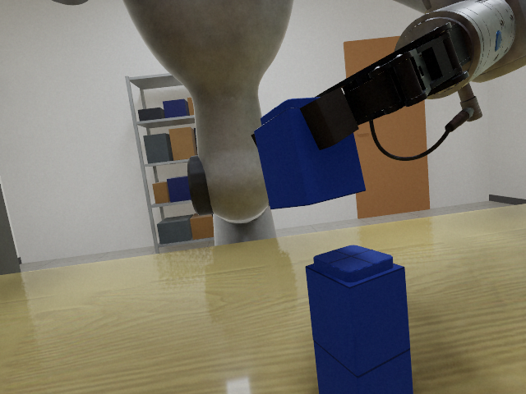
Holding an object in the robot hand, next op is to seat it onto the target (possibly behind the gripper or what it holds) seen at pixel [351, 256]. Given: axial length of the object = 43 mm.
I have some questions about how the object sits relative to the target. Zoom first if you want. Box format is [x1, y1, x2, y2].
[150, 80, 440, 370]
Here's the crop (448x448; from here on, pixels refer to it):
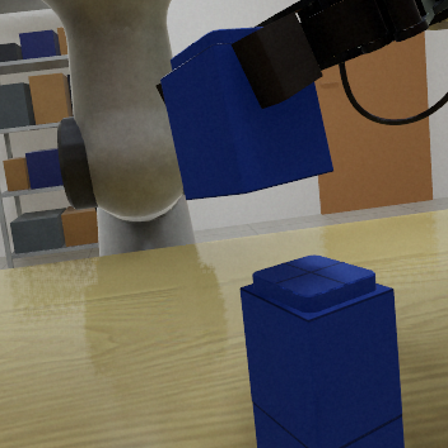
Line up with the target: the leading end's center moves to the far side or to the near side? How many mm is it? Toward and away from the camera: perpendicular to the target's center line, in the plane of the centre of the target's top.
0 mm
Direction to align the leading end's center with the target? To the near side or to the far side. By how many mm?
0 mm
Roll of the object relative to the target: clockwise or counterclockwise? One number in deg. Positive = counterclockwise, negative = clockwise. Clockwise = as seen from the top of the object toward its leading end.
3
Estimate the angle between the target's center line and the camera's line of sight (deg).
70 degrees
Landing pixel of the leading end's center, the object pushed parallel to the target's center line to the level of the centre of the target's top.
(265, 273)
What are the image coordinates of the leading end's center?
(256, 186)
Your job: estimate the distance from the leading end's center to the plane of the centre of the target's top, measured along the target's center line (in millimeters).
27 mm
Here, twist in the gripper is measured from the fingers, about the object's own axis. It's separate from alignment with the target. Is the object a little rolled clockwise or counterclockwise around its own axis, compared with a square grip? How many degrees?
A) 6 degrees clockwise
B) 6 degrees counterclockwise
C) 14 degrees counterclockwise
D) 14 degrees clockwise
A
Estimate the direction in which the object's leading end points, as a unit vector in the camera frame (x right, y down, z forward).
[0.21, 0.98, 0.01]
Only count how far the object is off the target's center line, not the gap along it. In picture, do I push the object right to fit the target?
Yes
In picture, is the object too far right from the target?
No
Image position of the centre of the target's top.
(311, 272)
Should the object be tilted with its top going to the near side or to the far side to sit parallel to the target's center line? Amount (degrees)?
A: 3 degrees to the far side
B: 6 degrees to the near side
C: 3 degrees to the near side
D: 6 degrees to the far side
B
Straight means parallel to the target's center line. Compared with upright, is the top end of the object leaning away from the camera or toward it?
away
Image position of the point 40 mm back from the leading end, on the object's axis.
(227, 54)
